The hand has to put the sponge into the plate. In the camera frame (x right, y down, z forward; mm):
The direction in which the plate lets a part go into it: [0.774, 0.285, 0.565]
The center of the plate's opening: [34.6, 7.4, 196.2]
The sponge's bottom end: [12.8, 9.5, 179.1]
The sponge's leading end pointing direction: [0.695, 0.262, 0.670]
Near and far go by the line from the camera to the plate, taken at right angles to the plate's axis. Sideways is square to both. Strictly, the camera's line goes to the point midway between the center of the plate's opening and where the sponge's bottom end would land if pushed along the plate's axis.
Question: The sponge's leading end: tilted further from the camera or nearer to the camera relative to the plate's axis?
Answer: Further
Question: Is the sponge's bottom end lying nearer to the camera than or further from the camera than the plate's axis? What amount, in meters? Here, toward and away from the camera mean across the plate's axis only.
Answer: 0.0030 m nearer
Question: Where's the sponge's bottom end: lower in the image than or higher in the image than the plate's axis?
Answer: Lower
